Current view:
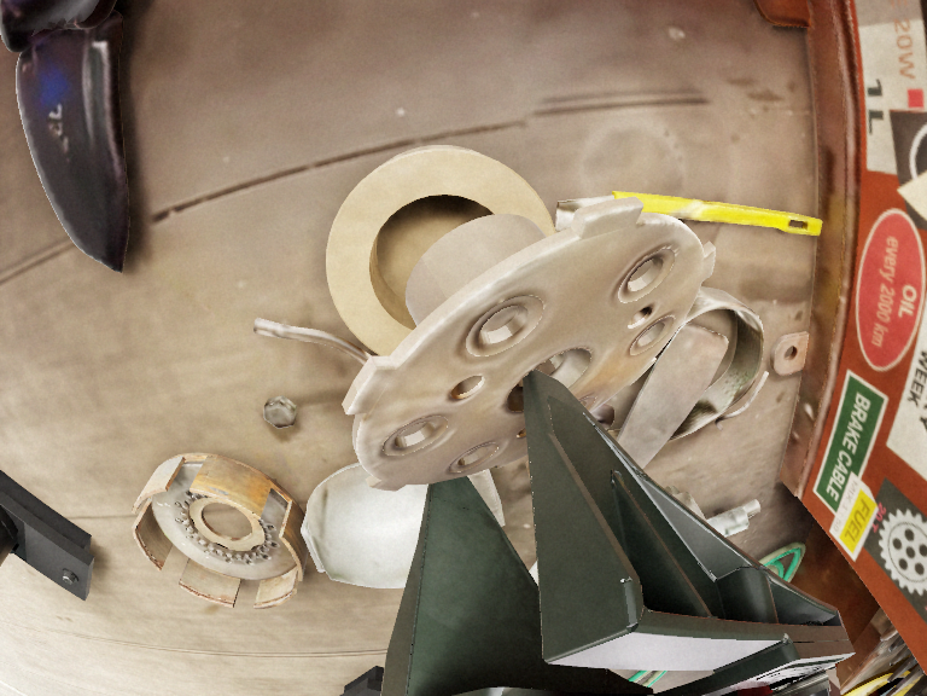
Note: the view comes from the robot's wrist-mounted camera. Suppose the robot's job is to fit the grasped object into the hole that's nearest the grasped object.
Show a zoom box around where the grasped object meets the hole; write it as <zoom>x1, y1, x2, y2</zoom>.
<zoom>320, 80, 720, 480</zoom>
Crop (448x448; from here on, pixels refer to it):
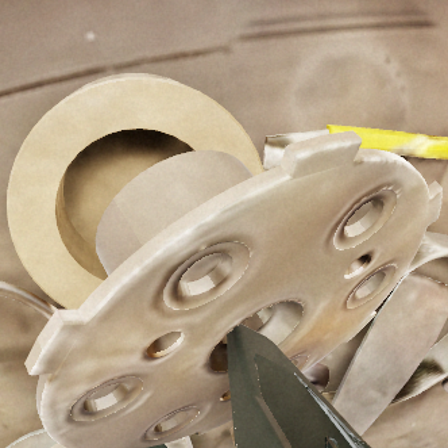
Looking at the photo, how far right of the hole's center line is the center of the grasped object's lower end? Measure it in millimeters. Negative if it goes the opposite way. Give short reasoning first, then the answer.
Leading end at (175, 217), hole at (138, 211)
Gap along the axis ≈ 20.9 mm
Pushed straight in, it lands at (169, 198)
Its miss has a component of 33.1 px right
Scale that way ≈ 3.18 px/mm
Offset = 33.1 / 3.18 = 10.4 mm
So: 10.4
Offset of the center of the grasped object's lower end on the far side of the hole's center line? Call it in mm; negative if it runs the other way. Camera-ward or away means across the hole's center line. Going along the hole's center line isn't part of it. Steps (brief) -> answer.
Leading end at (175, 217), hole at (138, 211)
Gap along the axis ≈ 20.9 mm
Pushed straight in, it lands at (169, 198)
Its miss has a component of 6.2 px towards the camera
Scale that way ≈ 3.05 px/mm
Offset = 6.2 / 3.05 = 2.0 mm
So: -2.0
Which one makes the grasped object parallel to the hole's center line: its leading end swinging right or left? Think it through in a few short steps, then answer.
Leading end at (175, 217)
30 mm back along its center line: (230, 299)
If it were straight, that would be at (188, 257)
The difference has a component of 36.5 px right
At about 4.2 px/mm, that's 36.5 / 4.2 = 8.7 mm
Its back end leans asin(8.7 / 30) = 17° that way, so its leading end points left
So: Right
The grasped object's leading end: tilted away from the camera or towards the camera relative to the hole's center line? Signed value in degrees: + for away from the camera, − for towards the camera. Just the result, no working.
-34
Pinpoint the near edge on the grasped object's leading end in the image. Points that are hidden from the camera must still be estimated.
(181, 151)
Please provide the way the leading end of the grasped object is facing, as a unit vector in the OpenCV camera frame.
[-0.44, -0.75, 0.49]
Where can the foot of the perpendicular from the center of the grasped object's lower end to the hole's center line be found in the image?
(140, 232)
